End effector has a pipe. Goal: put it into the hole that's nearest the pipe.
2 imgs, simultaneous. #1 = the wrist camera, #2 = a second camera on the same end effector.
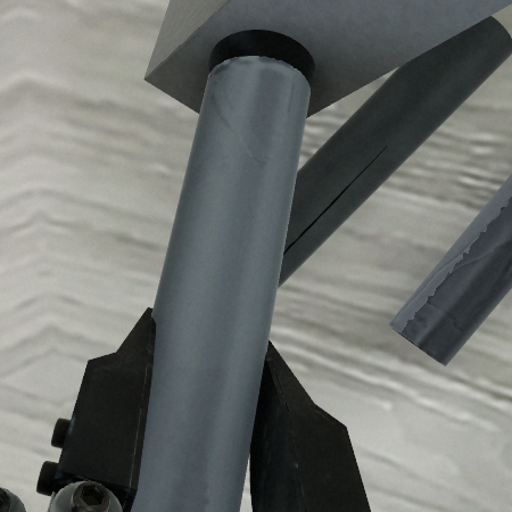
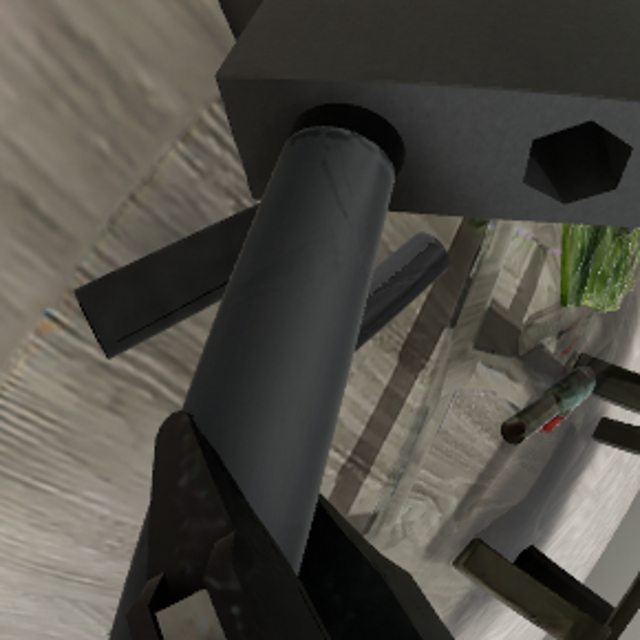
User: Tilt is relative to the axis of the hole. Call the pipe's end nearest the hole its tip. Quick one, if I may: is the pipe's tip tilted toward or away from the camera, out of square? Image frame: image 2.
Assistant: Toward

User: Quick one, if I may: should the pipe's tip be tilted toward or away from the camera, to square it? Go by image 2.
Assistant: Away

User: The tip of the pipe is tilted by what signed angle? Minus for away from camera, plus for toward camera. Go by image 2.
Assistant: +5°

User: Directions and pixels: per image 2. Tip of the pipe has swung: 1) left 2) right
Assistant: 2

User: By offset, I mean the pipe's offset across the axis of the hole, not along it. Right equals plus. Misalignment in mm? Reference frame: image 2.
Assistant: -1 mm

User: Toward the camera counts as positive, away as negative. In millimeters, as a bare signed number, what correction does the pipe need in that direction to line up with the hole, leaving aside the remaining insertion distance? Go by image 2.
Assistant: 1
